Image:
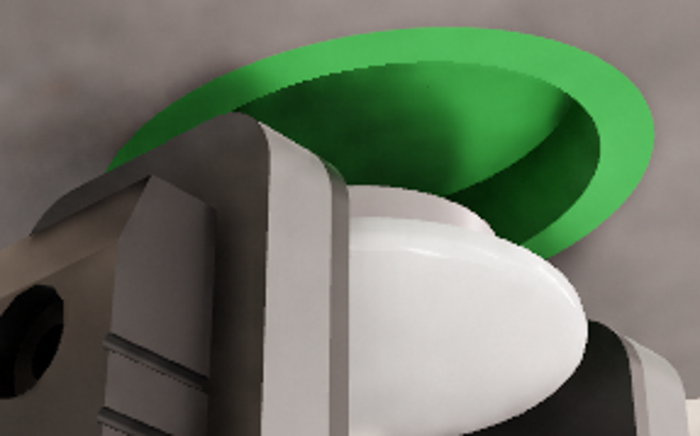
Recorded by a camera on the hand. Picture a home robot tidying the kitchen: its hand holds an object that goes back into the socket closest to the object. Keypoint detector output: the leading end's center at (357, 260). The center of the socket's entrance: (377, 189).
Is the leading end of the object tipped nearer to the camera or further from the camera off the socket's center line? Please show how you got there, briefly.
If it were straight, the object would be seen about 63° from end-on
It's seen about 61° from end-on
Its tail end leans 63 - 61 = 2° nearer to the camera, so its leading end points further from the camera
Final answer: Further
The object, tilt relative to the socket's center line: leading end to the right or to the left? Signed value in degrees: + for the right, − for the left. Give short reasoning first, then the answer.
Leading end at (357, 260)
10 mm back along its center line: (360, 396)
If it were straight, that would be at (381, 396)
The difference has a component of 19.9 px to the left
At about 15.51 px/mm, that's 19.9 / 15.51 = 1.3 mm
Its tail end leans asin(1.3 / 10) = 7° that way, so its leading end points to the right
Final answer: +7
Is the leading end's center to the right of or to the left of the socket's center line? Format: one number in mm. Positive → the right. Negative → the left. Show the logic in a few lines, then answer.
Leading end at (357, 260), socket at (377, 189)
Gap along the axis ≈ 4.4 mm
Pushed straight in, it lands at (348, 204)
Its miss has a component of 31.2 px to the left
Scale that way ≈ 14.67 px/mm
Offset = 31.2 / 14.67 = 2.1 mm
Final answer: -2.1
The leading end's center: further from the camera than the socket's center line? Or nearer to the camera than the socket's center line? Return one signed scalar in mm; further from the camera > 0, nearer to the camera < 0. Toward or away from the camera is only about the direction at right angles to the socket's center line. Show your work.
Leading end at (357, 260), socket at (377, 189)
Gap along the axis ≈ 4.4 mm
Pushed straight in, it lands at (348, 204)
Its miss has a component of 9.4 px further from the camera
Scale that way ≈ 7.09 px/mm
Offset = 9.4 / 7.09 = 1.3 mm
Final answer: +1.3
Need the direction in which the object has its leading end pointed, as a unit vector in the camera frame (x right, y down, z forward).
[-0.01, -0.84, 0.55]
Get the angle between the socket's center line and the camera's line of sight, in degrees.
61°
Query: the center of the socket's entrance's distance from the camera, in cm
12.8 cm
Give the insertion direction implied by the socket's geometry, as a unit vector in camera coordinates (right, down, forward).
[-0.14, -0.85, 0.51]
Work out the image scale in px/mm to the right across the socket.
14.7
